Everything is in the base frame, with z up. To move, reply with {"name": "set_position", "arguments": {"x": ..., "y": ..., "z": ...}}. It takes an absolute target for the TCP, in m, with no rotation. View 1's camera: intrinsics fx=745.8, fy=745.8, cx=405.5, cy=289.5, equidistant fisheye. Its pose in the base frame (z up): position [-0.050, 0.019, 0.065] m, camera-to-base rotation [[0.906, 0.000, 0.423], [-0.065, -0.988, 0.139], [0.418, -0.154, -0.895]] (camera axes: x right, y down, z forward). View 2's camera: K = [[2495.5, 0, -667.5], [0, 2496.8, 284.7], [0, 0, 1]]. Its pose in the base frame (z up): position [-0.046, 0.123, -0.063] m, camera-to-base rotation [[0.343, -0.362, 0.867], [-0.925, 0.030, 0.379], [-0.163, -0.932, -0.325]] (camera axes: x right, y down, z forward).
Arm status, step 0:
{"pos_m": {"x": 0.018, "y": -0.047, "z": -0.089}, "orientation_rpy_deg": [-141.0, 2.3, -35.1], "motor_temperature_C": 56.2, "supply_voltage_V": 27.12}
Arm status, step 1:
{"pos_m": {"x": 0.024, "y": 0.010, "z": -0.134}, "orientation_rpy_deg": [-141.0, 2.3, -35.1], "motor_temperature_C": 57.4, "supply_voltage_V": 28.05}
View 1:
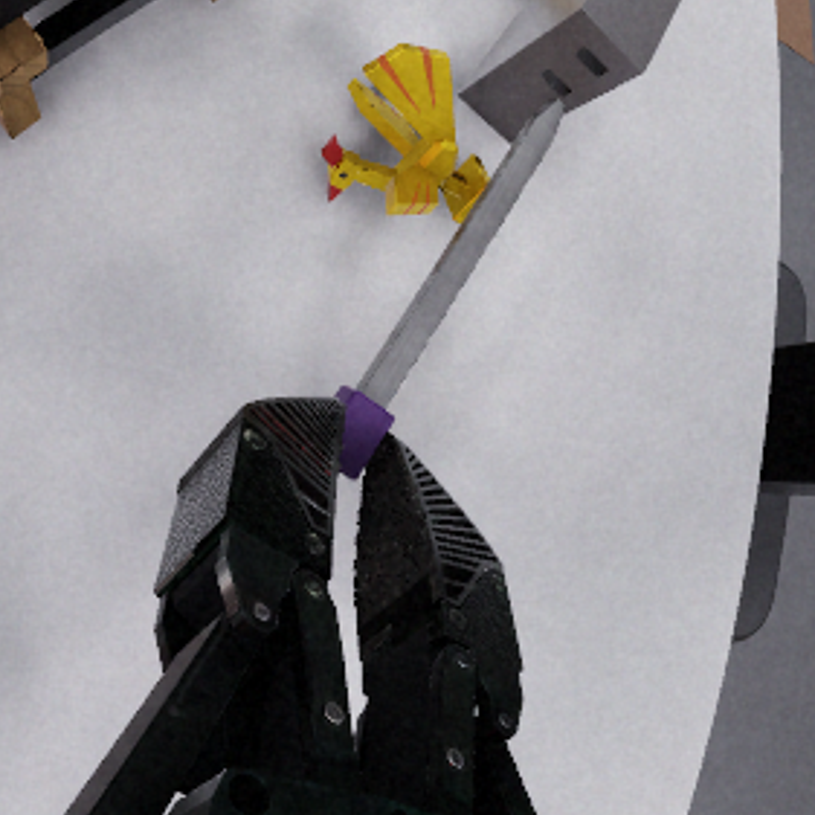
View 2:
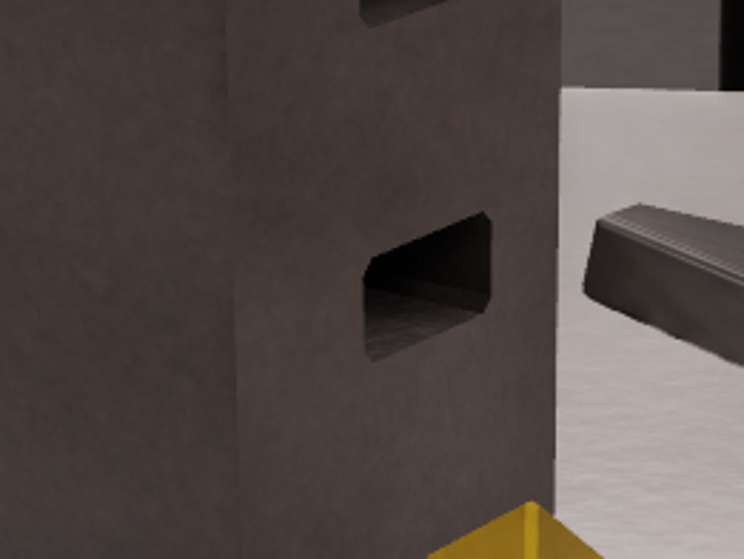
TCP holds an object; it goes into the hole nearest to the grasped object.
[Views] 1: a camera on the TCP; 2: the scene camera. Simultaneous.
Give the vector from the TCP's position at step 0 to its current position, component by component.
{"x": 0.006, "y": 0.057, "z": -0.045}
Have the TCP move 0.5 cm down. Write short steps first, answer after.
Now at {"x": 0.024, "y": 0.010, "z": -0.134}
Move by {"x": 0.000, "y": 0.000, "z": -0.005}
x: 0.024 + 0.000 = 0.024
y: 0.010 + 0.000 = 0.010
z: -0.134 - 0.005 = -0.139
So: {"name": "set_position", "arguments": {"x": 0.024, "y": 0.010, "z": -0.139}}
